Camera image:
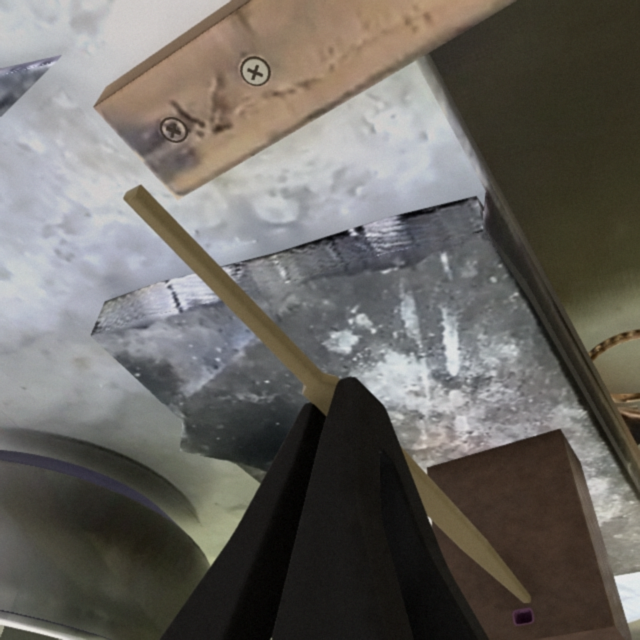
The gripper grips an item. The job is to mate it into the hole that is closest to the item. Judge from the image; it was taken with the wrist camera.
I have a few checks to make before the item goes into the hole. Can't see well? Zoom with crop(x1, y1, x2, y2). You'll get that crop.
crop(470, 540, 570, 640)
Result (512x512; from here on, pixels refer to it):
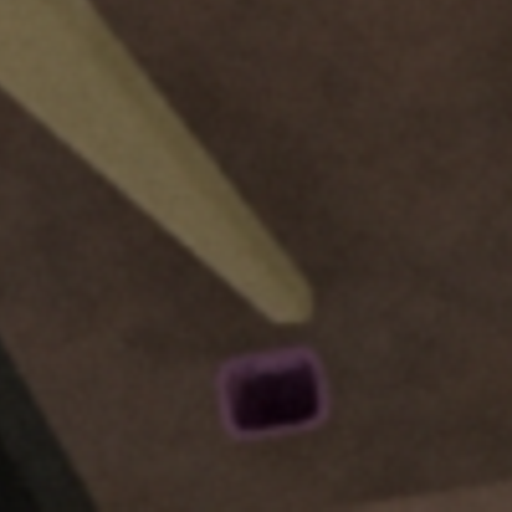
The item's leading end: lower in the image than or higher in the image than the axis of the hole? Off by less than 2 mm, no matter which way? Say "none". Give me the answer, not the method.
Higher
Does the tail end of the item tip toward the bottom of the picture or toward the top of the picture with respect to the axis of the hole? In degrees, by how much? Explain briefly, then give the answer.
Leading end at (291, 302)
30 mm back along its center line: (105, 110)
If it were straight, that would be at (101, 99)
The difference has a component of 11.6 px toward the bottom of the picture
At about 17.98 px/mm, that's 11.6 / 17.98 = 0.6 mm
Its tail end leans asin(0.6 / 30) = 1° that way, so its leading end points toward the top of the picture
Answer: Down, 1°
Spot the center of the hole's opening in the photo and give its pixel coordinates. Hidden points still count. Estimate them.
(272, 392)
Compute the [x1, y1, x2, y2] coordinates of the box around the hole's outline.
[222, 350, 323, 435]
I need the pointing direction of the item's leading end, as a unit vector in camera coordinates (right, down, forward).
[0.53, 0.60, 0.60]
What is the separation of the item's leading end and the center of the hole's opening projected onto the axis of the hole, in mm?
5.8 mm
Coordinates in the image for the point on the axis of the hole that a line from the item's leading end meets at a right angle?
(238, 358)
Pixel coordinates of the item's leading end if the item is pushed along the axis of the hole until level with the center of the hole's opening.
(324, 337)
